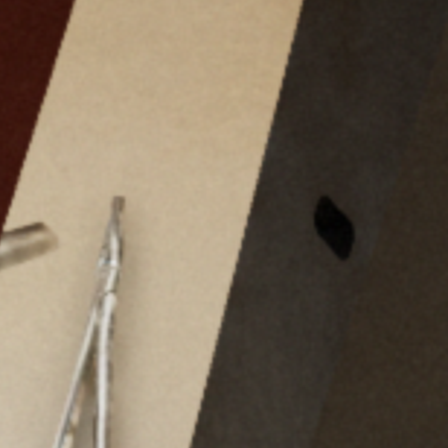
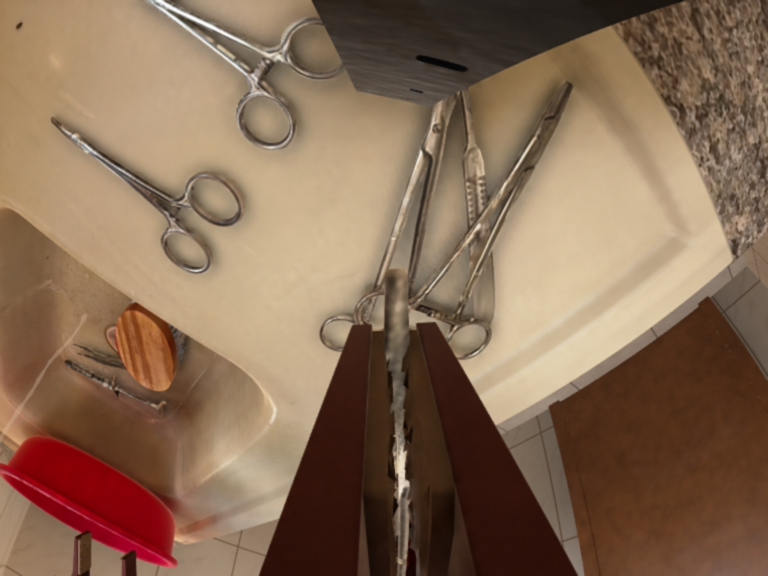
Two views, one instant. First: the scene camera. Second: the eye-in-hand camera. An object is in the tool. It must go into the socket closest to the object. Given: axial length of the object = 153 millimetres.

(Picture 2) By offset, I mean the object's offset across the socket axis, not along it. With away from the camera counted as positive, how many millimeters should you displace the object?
2.2 mm
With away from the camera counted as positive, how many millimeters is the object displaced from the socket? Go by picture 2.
-2.2 mm
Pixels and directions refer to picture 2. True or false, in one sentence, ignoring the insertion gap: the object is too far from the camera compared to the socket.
False, it is not too far from the camera.
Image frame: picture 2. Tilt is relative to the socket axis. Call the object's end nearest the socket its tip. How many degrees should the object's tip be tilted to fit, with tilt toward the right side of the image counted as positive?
13°
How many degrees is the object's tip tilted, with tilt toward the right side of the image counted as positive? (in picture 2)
-13°
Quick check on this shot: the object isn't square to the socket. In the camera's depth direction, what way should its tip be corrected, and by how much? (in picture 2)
Away from the camera, 7°
